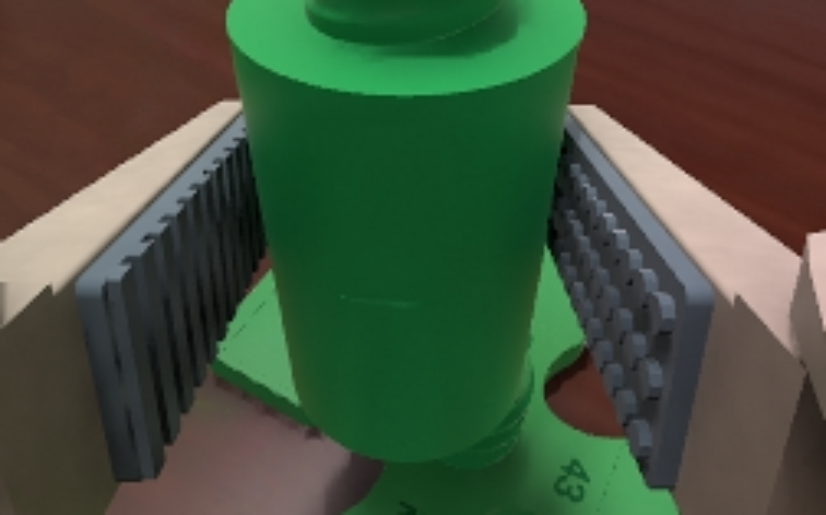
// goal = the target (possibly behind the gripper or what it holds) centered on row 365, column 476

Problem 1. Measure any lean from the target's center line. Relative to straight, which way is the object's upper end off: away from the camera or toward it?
Its upper end is off away from the camera.

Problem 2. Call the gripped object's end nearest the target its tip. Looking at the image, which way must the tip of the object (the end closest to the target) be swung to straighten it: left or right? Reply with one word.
left

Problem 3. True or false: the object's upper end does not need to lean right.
false

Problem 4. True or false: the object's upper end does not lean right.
true

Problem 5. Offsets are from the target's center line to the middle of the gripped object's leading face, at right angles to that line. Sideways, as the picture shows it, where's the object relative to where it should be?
Too far left

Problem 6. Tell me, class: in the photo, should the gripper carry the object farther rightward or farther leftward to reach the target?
It should carry it farther rightward.

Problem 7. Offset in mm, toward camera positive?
6.4 mm

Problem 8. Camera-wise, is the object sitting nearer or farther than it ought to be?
nearer

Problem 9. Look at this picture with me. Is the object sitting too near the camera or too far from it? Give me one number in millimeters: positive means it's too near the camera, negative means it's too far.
+6.4 mm
